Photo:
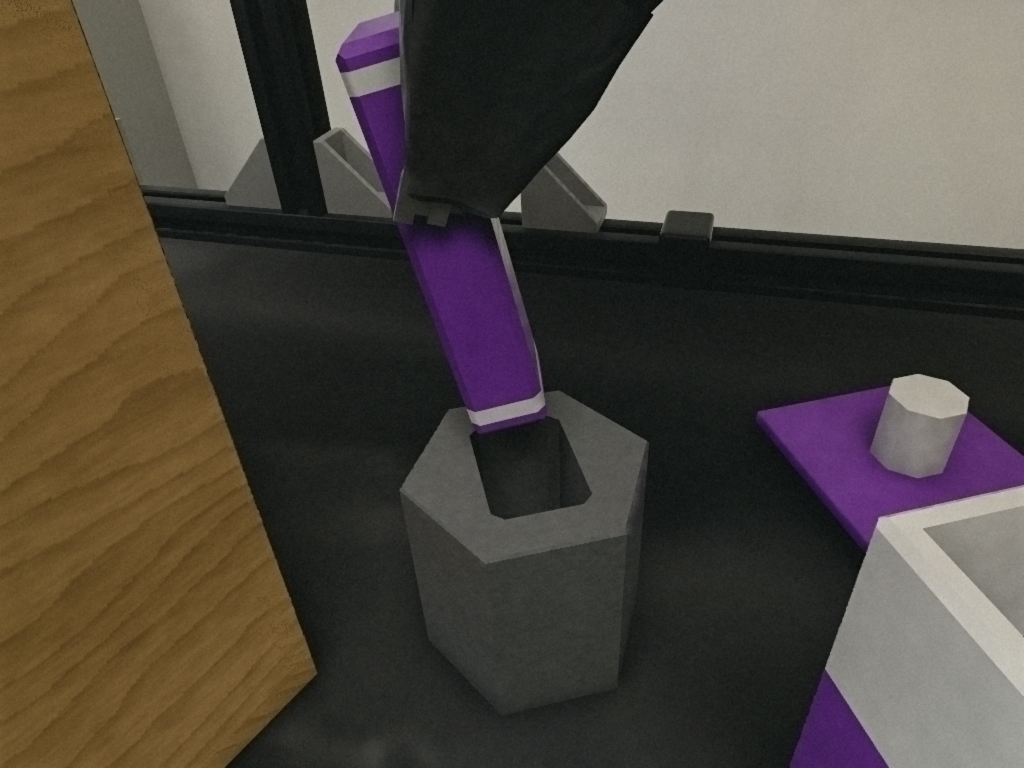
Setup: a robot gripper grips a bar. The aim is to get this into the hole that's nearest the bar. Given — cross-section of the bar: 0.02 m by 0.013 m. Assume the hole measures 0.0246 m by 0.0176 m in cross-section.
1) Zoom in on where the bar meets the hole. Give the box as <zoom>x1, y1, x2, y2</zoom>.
<zoom>310, 110, 770, 570</zoom>
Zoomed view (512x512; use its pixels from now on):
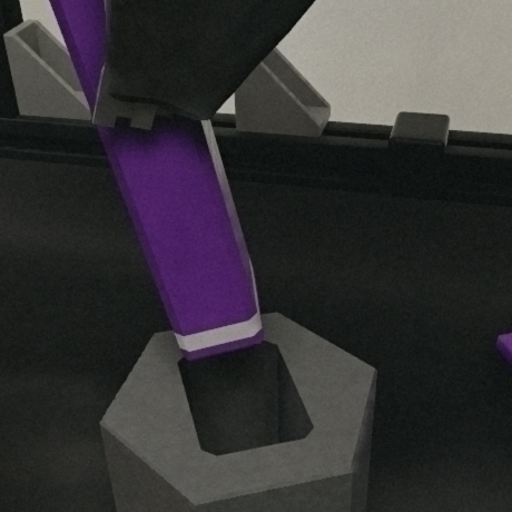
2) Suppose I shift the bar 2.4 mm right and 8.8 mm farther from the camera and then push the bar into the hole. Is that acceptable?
No. That move goes the wrong way. Swing the bar's back end 12 degrees right, pivoting on its lower end. Roll it 9 degrees counterclockwise, as seen from its back end. Shift the bar 2.4 mm right and 8.8 mm closer to the camera. Then slide it straight in.
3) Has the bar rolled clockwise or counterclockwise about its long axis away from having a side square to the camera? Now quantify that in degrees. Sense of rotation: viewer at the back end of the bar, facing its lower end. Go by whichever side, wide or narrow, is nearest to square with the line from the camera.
8 degrees clockwise
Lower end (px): [222, 320]
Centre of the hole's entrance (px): [241, 393]
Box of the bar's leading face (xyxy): [184, 278, 267, 368]
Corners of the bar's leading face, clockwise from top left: [184, 296], [256, 278], [267, 348], [185, 368]
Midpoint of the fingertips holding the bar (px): [167, 53]
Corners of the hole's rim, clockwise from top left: [175, 355], [274, 338], [317, 435], [203, 458]
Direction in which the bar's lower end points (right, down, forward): [0.25, 0.79, 0.56]
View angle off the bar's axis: 55 degrees
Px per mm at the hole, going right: 6.2
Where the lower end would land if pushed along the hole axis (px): [225, 359]
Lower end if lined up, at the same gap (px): [240, 353]
